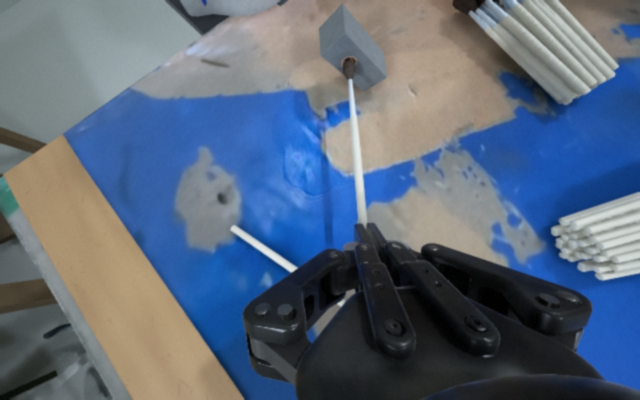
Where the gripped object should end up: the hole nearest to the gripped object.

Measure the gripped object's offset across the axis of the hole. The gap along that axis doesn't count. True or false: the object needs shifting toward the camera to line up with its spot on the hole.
False
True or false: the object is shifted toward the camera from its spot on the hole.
True
